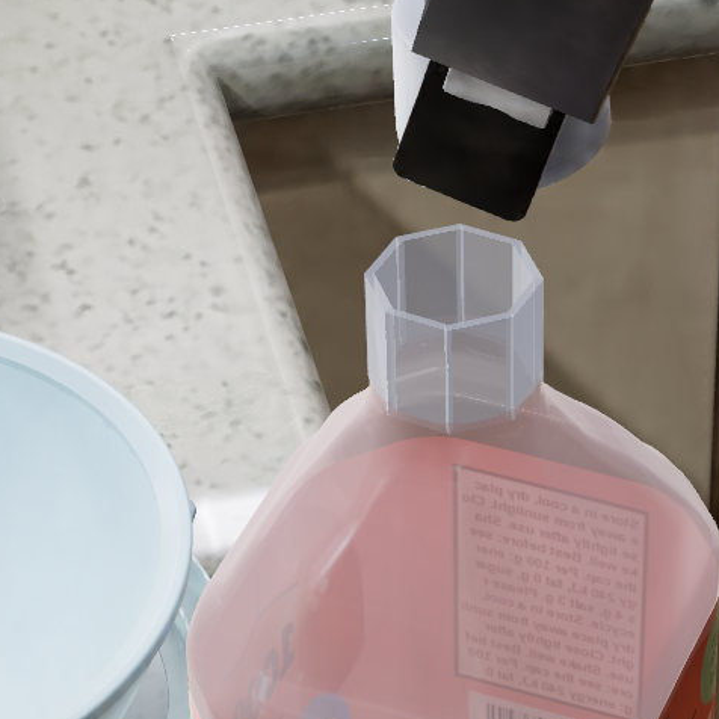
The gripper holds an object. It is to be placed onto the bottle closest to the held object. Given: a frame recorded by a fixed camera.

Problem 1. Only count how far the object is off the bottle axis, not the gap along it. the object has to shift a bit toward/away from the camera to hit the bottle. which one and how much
toward, 12 mm

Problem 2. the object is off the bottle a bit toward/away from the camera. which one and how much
away, 12 mm

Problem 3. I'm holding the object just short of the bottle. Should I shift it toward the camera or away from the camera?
I should shift it toward the camera.

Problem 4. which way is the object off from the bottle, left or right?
right

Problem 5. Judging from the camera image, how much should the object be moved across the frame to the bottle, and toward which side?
8 mm toward the left

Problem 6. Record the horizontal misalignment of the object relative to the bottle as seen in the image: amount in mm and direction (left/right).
8 mm right

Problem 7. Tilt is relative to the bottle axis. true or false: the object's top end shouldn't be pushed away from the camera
false

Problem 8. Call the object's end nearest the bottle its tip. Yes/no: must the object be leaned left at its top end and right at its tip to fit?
no
